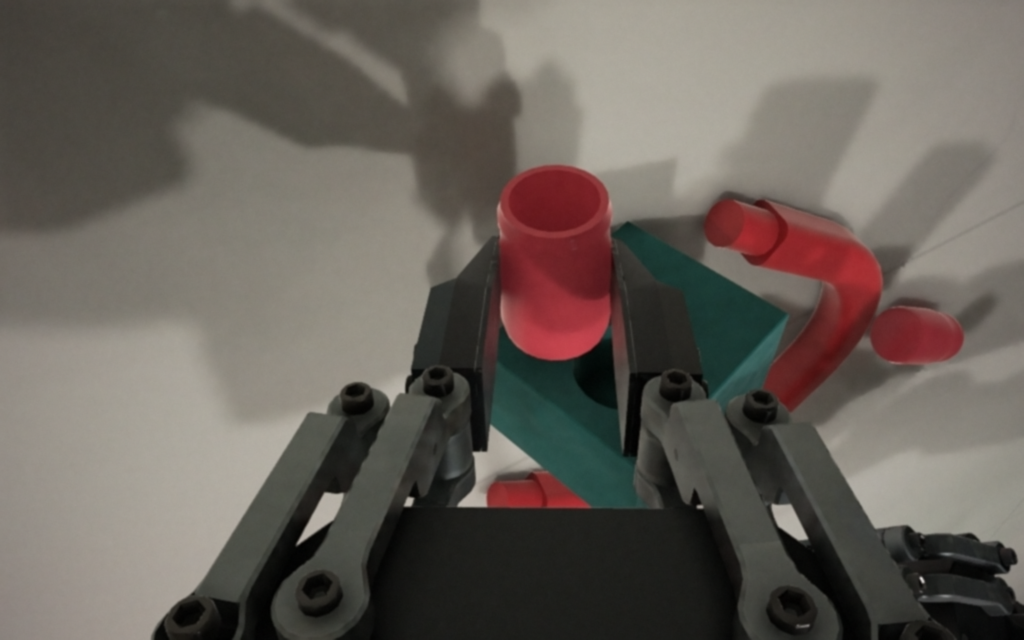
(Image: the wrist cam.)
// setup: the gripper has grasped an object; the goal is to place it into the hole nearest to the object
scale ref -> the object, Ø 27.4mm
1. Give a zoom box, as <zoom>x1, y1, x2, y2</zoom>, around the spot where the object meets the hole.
<zoom>420, 60, 830, 470</zoom>
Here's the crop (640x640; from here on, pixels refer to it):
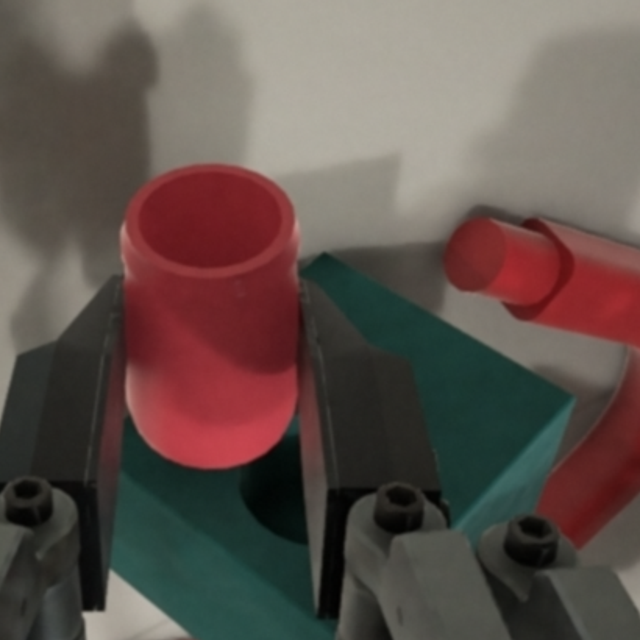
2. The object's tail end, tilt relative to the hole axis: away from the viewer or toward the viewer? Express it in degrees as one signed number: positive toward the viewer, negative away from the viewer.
-1
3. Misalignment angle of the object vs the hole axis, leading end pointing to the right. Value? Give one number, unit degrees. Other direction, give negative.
0
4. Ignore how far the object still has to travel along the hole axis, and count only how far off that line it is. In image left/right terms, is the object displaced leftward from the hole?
Yes
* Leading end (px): [211, 410]
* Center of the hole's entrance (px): [319, 477]
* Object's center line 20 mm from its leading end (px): [210, 327]
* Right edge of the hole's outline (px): [403, 481]
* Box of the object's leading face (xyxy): [133, 352, 291, 474]
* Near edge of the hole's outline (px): [318, 547]
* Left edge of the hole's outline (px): [236, 472]
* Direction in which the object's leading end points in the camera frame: [0.05, 0.64, 0.77]
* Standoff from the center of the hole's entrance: 16.7 mm
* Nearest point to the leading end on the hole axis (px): [326, 418]
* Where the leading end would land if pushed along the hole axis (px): [212, 469]
